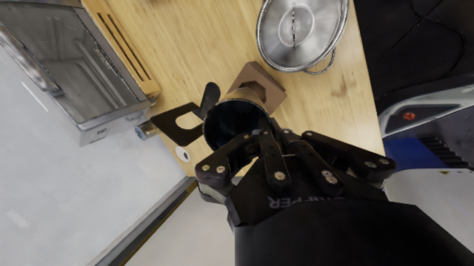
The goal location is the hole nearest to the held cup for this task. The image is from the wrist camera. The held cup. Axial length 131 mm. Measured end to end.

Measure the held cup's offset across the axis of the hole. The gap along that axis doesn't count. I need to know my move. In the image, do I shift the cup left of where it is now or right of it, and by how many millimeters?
Right of it, 12.2 mm

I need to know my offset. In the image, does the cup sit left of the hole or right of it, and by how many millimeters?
Left of it, 12.2 mm

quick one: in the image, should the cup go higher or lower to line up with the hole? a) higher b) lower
a
